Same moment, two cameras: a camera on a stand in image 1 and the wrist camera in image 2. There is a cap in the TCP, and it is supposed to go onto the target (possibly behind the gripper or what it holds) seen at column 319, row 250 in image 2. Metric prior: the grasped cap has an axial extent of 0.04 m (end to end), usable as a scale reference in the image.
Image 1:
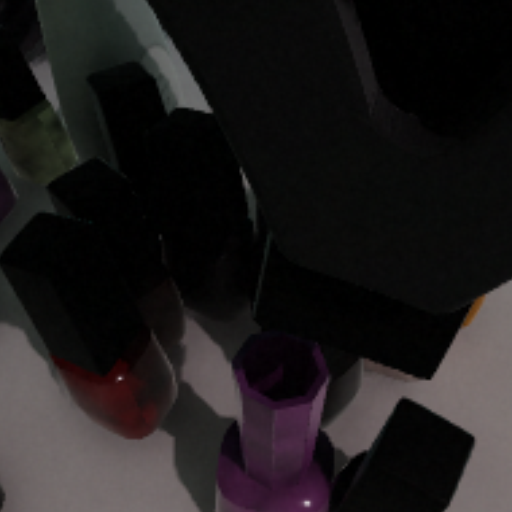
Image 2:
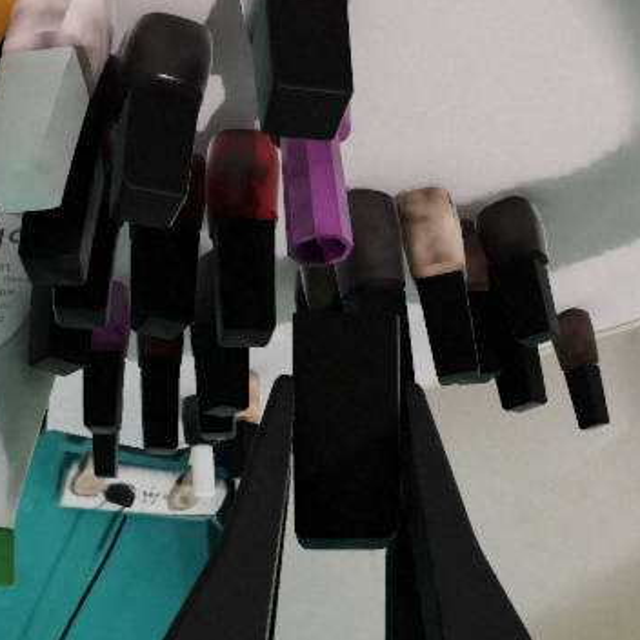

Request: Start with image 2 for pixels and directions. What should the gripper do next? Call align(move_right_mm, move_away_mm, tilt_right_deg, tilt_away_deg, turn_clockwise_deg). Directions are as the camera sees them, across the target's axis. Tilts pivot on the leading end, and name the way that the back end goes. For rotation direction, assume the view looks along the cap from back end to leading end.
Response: align(-3.1, 8.8, 6, 7, 0)
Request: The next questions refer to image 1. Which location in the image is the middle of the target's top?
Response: [280, 366]
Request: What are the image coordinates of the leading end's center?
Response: [356, 286]
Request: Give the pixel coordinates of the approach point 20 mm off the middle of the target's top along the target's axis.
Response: [281, 282]
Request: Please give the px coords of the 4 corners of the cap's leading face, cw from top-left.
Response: [285, 212], [440, 262], [434, 384], [249, 322]
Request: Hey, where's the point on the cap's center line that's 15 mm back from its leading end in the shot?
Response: [392, 178]
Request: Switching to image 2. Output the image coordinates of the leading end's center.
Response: [344, 337]
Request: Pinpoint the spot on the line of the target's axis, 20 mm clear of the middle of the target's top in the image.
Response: [328, 332]
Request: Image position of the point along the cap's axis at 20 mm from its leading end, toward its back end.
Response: [344, 434]
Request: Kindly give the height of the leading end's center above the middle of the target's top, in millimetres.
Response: 25.1
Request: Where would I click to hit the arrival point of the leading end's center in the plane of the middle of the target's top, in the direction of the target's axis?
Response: [331, 228]
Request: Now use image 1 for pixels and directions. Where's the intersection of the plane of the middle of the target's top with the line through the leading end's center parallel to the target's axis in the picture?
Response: [334, 394]
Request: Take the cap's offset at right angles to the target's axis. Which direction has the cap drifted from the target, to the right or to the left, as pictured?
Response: It has drifted to the right.
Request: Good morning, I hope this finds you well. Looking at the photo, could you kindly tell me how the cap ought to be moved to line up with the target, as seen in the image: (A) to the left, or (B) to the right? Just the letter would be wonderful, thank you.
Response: A
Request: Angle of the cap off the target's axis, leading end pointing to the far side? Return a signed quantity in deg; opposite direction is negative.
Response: -6
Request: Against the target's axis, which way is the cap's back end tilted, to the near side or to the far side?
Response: far side
